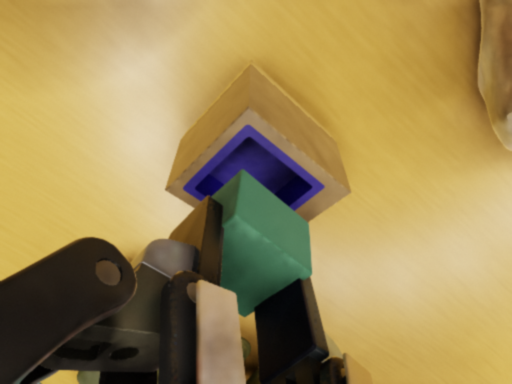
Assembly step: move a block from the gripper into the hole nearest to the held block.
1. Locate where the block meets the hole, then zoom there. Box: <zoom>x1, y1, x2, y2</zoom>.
<zoom>120, 60, 380, 320</zoom>
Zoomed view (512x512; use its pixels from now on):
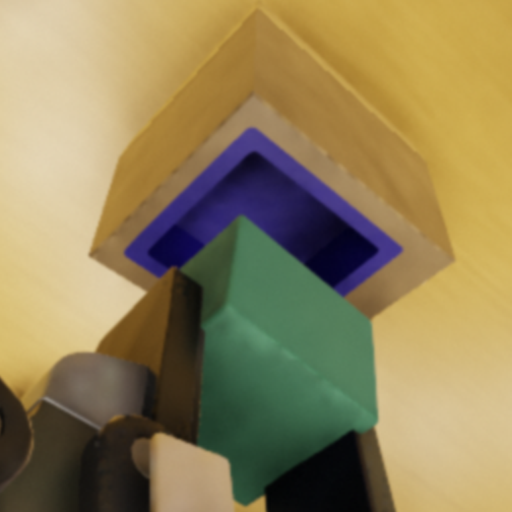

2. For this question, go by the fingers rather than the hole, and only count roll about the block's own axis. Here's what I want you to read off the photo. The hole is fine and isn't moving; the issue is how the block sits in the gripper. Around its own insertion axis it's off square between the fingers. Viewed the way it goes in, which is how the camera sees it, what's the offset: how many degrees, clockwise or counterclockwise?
2 degrees clockwise

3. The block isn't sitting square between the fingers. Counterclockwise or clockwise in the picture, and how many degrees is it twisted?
Clockwise, 2°

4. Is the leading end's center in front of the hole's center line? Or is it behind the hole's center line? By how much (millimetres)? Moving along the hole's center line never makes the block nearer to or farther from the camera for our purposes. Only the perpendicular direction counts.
0.3 mm in front

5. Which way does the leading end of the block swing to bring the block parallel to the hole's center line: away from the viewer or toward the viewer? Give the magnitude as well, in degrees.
5° toward

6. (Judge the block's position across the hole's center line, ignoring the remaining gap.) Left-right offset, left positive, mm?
2.3 mm

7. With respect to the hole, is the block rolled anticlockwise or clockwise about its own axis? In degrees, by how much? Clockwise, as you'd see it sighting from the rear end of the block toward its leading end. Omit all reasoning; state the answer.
1° clockwise

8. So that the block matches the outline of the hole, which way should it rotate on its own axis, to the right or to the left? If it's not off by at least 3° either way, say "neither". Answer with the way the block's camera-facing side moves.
neither

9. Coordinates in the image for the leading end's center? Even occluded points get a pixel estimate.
x=250, y=318

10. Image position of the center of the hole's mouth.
x=263, y=253

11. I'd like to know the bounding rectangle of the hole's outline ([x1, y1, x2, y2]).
[142, 148, 384, 335]

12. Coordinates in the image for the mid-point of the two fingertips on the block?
x=241, y=367

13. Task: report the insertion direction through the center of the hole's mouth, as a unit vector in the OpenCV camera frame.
[0.01, -0.65, 0.76]

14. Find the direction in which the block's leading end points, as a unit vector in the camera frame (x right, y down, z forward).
[0.03, -0.58, 0.81]

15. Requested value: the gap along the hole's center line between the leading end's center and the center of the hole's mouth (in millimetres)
20.0

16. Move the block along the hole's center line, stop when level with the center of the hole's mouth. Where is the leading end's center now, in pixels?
x=252, y=251
